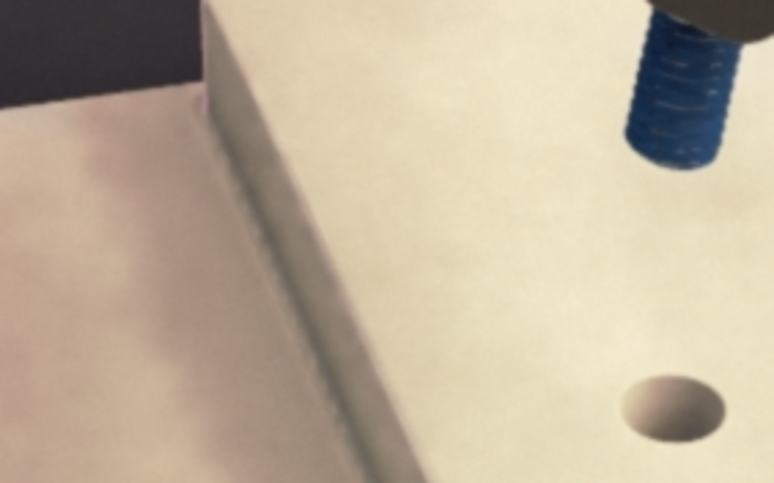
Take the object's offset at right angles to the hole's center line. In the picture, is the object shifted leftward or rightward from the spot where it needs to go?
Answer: It's shifted leftward.
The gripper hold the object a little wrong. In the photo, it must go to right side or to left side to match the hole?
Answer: Right side
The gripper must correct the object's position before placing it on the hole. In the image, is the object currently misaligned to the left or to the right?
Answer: To the left
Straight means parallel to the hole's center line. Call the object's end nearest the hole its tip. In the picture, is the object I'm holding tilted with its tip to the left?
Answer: Yes
